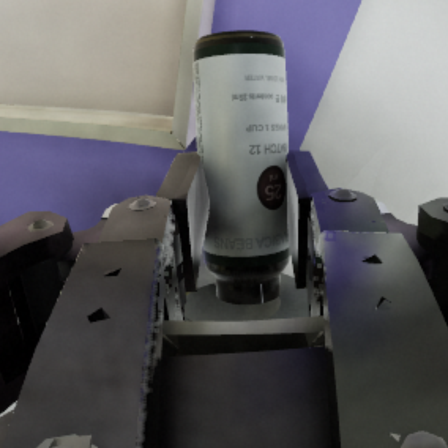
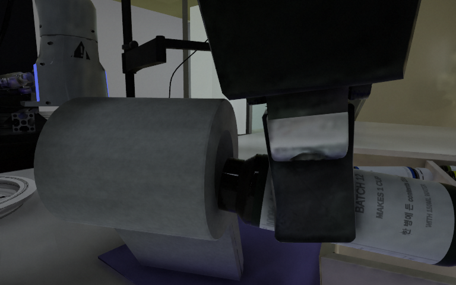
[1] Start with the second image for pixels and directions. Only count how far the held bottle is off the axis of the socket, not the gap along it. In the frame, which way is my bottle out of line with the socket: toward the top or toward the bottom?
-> bottom

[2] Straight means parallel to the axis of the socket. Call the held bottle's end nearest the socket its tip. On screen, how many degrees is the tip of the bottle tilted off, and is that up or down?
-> 6°, up

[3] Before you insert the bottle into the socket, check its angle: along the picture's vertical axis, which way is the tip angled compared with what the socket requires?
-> Up

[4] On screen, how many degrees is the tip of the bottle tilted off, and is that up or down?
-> 6°, up

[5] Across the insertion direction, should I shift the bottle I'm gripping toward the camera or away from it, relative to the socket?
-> I should shift it away from the camera.

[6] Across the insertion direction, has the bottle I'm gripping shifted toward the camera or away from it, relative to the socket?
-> It has shifted toward the camera.

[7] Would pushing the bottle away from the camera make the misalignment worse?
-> No

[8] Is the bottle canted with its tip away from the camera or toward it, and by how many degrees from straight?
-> Tip toward the camera, 3°
